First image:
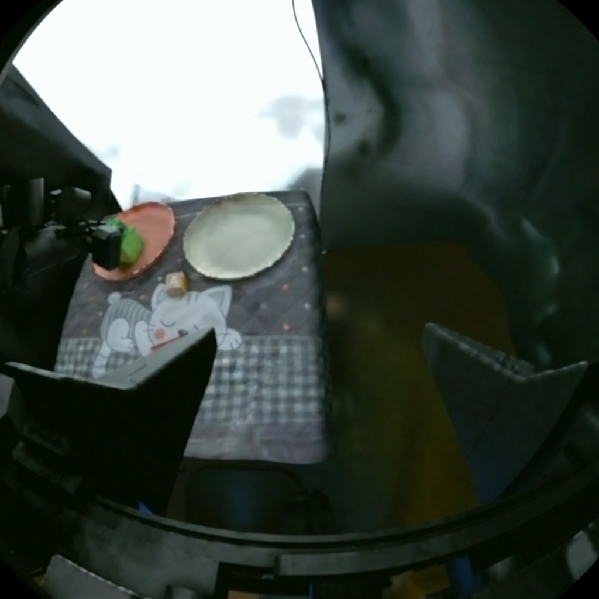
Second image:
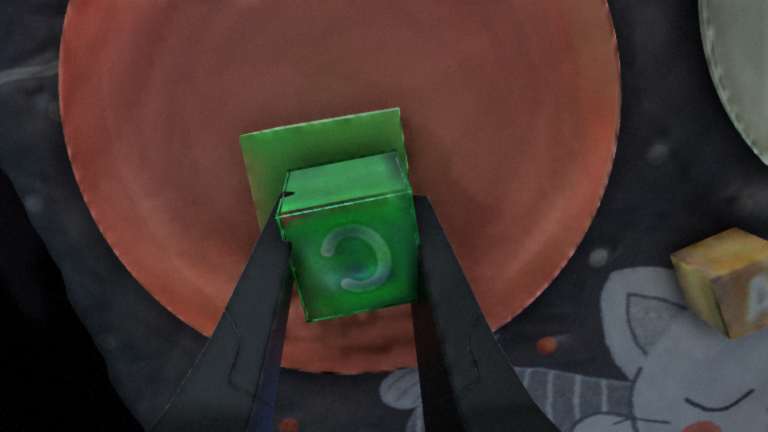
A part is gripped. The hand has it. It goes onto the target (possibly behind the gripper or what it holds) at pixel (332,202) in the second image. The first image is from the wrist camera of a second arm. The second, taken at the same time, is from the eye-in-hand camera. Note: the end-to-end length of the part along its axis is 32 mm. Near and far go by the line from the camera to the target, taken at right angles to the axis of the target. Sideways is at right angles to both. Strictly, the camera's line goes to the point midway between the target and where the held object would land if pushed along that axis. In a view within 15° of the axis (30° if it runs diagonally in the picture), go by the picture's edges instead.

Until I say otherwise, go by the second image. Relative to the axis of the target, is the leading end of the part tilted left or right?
Left

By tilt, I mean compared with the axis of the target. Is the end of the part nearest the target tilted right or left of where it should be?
left

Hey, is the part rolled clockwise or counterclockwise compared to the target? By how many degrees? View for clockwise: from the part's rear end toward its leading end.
Counterclockwise, 0.9 degrees

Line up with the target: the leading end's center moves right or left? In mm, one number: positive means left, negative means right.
6.6

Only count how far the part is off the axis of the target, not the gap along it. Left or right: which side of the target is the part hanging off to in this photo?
right

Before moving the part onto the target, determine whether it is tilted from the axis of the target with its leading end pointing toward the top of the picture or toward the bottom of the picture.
Up

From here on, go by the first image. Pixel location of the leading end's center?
(119, 234)

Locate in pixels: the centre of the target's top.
(118, 236)

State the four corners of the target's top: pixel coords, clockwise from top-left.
(116, 226), (133, 226), (121, 247), (104, 246)

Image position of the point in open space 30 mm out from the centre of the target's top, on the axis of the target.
(111, 226)

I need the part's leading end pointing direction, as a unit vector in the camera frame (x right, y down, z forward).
[-0.03, 0.28, 0.96]

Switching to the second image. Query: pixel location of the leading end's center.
(352, 207)

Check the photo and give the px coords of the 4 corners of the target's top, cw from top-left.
(236, 135), (399, 108), (422, 264), (272, 286)

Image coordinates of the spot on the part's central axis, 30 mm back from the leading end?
(356, 256)

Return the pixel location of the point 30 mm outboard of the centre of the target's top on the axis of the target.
(318, 230)

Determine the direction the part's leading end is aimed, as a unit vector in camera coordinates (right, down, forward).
[-0.09, -0.42, 0.90]

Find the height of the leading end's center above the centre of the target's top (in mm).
5.6 mm

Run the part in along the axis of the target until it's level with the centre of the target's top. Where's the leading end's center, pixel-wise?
(353, 202)

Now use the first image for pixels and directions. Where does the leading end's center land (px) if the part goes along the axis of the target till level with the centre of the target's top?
(120, 236)
